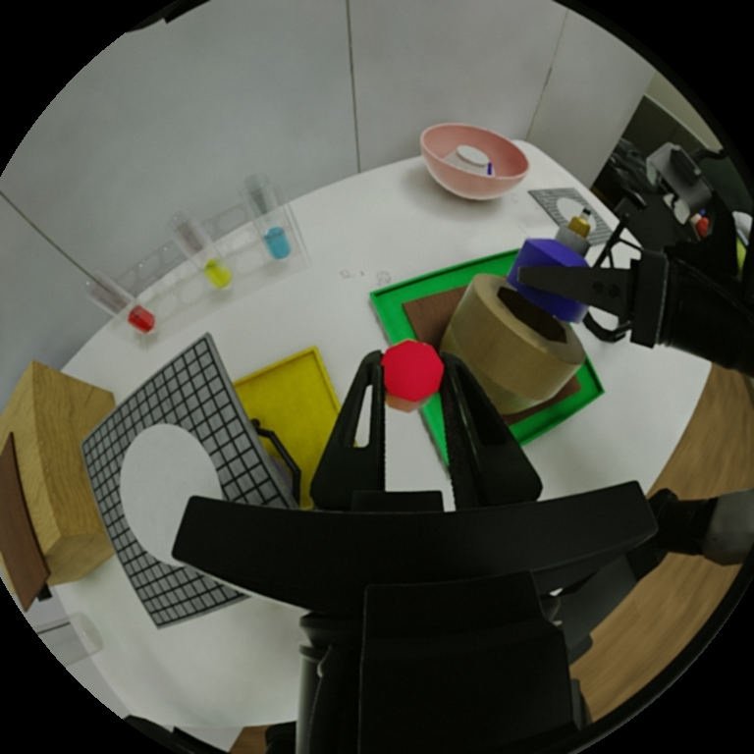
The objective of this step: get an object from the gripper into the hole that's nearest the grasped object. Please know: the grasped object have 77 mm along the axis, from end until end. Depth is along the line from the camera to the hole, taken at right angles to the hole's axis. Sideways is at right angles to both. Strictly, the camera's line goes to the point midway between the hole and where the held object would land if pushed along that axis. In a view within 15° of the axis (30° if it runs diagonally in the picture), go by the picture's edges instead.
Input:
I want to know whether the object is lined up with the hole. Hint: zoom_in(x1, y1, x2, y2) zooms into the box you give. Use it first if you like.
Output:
zoom_in(420, 160, 630, 370)
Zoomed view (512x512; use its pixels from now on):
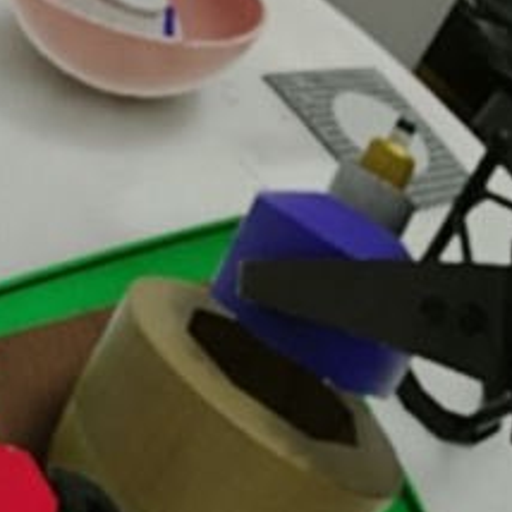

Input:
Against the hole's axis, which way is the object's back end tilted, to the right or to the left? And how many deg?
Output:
4° left

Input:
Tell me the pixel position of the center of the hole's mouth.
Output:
[276, 373]

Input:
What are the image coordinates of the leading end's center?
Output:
[298, 335]

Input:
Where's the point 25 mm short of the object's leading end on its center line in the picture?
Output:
[335, 268]

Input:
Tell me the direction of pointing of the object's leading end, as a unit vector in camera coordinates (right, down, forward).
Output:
[-0.26, 0.72, 0.64]

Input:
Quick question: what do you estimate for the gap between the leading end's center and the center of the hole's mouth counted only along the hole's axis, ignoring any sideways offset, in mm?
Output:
14.7

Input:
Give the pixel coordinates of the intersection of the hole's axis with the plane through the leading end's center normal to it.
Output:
[300, 337]

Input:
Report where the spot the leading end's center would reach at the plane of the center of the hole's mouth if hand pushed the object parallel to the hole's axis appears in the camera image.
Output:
[274, 371]

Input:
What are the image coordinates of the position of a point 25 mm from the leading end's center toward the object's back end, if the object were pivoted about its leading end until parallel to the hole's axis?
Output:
[340, 271]
